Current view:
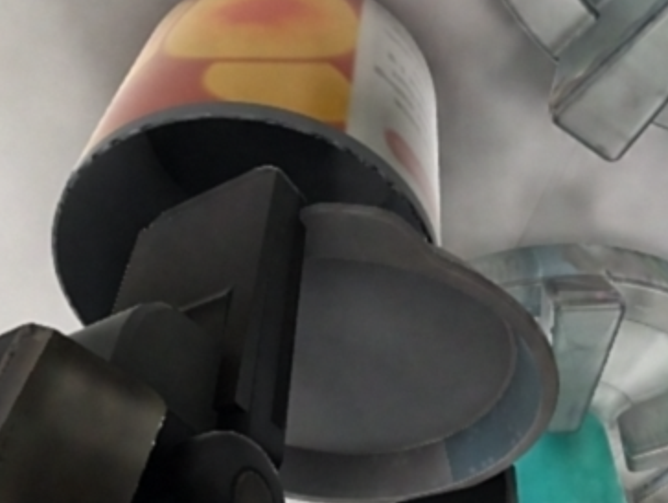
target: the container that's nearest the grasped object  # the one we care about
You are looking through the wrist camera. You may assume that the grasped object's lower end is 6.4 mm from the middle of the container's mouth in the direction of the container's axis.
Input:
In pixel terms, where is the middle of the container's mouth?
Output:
(239, 287)
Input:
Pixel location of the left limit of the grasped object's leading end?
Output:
(160, 327)
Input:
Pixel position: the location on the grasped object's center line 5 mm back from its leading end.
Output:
(337, 382)
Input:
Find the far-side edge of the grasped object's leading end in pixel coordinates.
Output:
(317, 448)
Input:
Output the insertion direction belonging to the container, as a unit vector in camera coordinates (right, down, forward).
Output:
[0.05, -0.68, 0.73]
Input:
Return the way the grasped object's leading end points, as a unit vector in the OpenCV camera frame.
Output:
[0.06, -0.73, 0.68]
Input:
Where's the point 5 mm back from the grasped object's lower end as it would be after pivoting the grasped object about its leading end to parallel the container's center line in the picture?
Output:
(337, 381)
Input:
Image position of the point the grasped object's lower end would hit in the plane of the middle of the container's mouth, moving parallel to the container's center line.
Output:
(342, 327)
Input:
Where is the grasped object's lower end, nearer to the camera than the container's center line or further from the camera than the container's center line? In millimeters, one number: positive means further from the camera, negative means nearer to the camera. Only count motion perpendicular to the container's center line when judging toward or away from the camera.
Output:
5
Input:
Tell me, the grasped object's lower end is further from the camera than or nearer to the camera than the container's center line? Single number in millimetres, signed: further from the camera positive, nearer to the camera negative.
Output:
5
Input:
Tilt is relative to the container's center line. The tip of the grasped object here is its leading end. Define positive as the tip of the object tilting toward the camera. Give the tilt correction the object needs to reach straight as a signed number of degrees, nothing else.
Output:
-4
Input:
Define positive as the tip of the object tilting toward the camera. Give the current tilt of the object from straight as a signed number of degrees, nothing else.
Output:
4
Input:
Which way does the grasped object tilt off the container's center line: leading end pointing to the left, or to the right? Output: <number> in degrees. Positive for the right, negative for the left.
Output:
0
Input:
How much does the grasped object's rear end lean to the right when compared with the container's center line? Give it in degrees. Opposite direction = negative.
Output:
0
